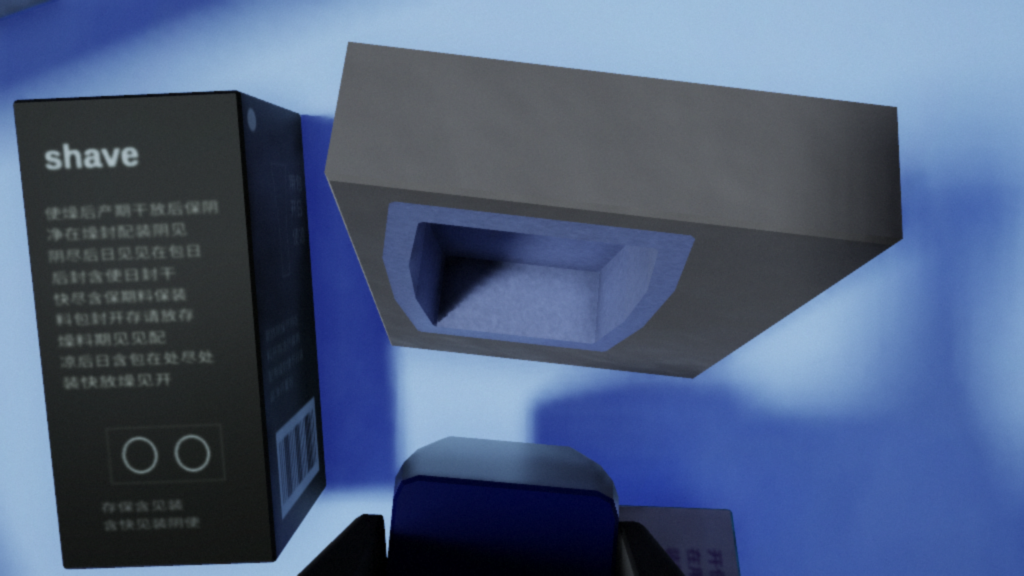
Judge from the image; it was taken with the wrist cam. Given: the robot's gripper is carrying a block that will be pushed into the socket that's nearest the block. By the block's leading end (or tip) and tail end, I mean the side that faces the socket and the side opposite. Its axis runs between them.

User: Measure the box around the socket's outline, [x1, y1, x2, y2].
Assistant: [399, 219, 677, 345]
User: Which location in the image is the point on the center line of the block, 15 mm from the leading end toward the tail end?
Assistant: (500, 560)
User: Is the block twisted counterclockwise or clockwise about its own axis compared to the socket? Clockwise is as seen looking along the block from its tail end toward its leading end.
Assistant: counterclockwise
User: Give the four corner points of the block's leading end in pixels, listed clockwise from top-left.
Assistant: (383, 472), (427, 433), (592, 448), (633, 494)
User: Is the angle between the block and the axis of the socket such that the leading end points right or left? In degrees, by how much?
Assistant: left, 1 deg
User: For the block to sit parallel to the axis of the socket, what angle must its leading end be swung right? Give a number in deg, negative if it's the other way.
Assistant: +1
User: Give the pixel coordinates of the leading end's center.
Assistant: (509, 457)
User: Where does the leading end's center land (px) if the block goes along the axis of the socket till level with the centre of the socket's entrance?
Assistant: (524, 298)
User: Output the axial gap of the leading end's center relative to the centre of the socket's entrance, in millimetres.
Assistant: 24.8 mm
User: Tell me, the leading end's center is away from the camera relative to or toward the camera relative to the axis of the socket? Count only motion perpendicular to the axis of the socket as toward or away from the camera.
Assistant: away
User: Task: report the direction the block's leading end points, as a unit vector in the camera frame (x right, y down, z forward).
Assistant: [0.09, -0.99, 0.09]
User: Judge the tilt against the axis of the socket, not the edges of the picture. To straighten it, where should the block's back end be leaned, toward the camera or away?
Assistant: It should be leaned toward the camera.
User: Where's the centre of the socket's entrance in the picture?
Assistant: (523, 295)
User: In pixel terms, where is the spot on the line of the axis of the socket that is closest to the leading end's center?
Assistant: (507, 456)
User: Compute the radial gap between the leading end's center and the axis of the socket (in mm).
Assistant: 2.0 mm
